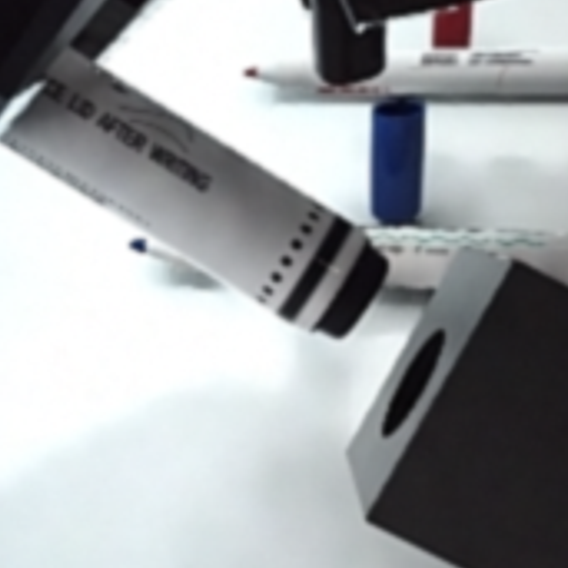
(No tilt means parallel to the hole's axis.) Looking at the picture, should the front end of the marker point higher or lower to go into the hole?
higher

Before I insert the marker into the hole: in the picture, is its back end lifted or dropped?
Lifted

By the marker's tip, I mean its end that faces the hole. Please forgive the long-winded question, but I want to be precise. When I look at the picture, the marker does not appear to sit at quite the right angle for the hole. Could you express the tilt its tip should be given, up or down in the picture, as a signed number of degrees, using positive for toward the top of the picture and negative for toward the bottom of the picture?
+5°

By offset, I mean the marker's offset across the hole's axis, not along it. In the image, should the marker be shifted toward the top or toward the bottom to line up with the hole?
Toward the bottom

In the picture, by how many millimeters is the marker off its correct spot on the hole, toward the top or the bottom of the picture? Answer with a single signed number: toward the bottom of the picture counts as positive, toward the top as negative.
-6.7 mm

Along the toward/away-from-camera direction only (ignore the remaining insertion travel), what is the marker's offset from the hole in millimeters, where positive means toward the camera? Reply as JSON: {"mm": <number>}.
{"mm": 5.9}

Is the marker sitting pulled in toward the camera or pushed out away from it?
Pulled in toward the camera, 5.9 mm.

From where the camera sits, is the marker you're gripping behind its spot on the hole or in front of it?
In front
